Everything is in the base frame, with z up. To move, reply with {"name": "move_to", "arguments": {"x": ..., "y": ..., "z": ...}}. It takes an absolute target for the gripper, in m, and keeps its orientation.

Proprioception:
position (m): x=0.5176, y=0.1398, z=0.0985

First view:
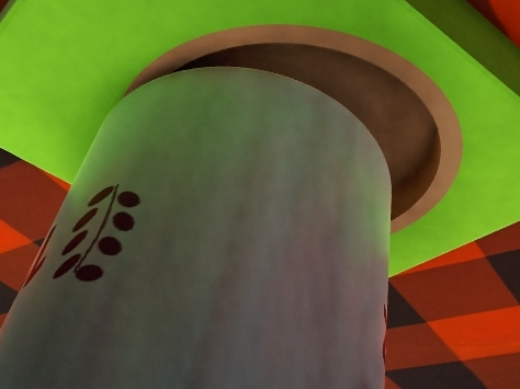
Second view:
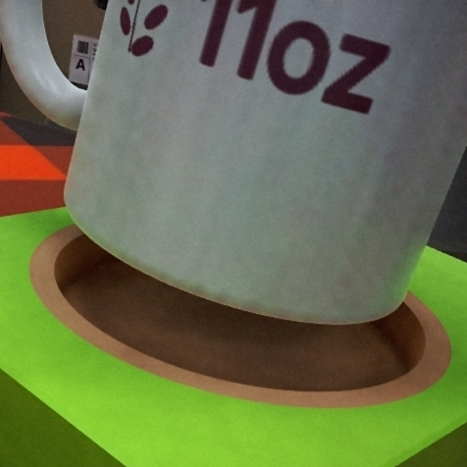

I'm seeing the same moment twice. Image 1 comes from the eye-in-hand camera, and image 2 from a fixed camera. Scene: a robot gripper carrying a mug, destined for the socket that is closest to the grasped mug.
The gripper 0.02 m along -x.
{"name": "move_to", "arguments": {"x": 0.4976, "y": 0.1398, "z": 0.0985}}
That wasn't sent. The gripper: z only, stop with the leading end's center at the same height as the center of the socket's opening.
{"name": "move_to", "arguments": {"x": 0.5176, "y": 0.1398, "z": 0.0924}}
